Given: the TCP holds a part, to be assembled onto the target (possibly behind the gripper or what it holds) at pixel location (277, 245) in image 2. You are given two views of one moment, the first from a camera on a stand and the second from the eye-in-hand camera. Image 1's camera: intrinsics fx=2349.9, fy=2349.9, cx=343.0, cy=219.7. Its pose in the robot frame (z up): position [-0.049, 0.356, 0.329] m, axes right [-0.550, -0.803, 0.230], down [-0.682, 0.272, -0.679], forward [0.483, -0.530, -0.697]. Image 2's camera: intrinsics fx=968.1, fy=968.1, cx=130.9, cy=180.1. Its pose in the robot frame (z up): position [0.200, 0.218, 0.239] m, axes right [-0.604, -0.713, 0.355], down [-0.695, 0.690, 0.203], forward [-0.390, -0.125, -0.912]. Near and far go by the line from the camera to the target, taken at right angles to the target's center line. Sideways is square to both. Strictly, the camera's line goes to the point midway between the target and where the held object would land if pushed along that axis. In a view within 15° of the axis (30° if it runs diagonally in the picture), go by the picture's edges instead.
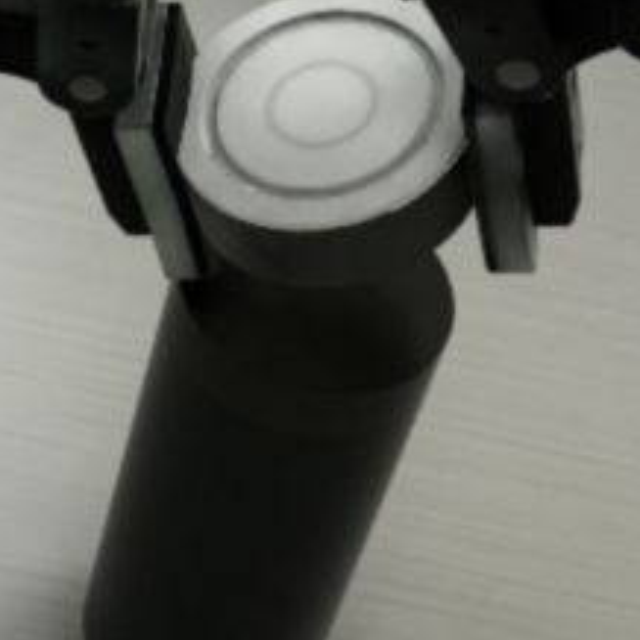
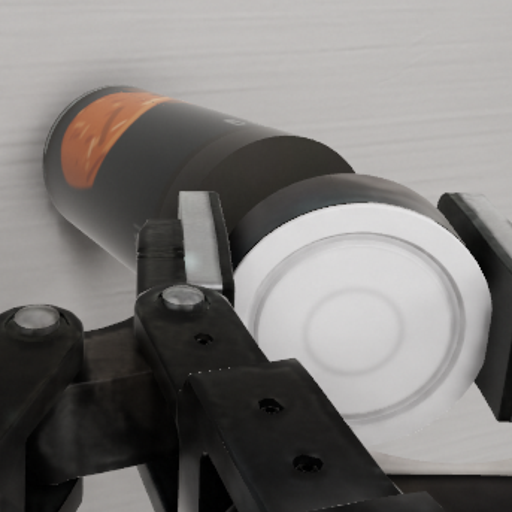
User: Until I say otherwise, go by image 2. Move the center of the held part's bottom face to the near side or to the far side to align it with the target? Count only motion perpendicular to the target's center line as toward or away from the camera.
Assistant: far side
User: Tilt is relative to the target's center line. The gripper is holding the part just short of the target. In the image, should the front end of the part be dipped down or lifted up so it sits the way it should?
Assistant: down
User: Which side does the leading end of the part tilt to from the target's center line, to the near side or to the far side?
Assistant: far side
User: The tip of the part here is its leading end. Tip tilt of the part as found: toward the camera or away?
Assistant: As found, the tip is tilted 15° away from the camera.
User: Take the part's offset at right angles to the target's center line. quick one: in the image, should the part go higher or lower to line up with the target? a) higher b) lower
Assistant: a
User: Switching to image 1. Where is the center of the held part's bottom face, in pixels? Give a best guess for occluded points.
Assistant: (338, 165)
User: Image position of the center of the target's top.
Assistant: (317, 283)
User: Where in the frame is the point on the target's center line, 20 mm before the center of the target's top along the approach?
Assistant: (350, 185)
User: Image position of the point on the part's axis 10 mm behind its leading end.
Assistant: (325, 117)
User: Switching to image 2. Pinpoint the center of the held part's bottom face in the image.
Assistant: (338, 292)
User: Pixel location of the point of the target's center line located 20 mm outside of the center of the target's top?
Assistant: (337, 277)
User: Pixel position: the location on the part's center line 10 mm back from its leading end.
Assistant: (350, 323)
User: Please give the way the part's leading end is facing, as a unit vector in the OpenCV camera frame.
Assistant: [0.02, -0.35, 0.94]
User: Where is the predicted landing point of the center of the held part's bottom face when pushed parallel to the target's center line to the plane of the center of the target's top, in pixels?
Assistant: (265, 252)
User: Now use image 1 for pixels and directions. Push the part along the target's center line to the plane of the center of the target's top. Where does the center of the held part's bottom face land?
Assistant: (299, 284)
